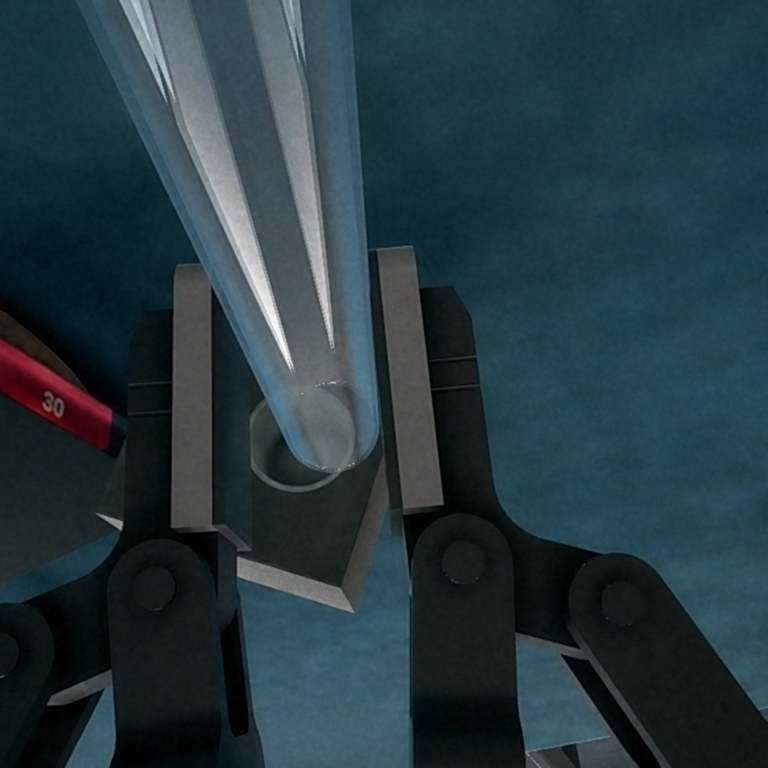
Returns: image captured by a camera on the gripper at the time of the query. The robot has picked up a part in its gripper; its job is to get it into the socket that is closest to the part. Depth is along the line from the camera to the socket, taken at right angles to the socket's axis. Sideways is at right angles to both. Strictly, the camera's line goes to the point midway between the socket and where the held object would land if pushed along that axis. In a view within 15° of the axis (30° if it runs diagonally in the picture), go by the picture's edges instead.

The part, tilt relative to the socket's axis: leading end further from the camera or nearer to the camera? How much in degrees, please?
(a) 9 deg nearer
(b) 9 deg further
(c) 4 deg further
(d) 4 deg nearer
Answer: c
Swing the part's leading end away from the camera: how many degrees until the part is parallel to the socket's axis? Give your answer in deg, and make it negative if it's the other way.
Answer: -4
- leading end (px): (332, 426)
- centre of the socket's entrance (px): (299, 437)
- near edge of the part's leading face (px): (347, 470)
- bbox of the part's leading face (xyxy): [284, 381, 379, 473]
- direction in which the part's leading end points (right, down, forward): [0.01, 0.30, 0.95]
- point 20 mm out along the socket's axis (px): (286, 405)
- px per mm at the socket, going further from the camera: 4.5
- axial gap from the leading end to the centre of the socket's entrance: 1.7 mm
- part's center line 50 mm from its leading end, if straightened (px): (302, 326)
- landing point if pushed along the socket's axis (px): (332, 429)
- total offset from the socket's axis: 7.2 mm
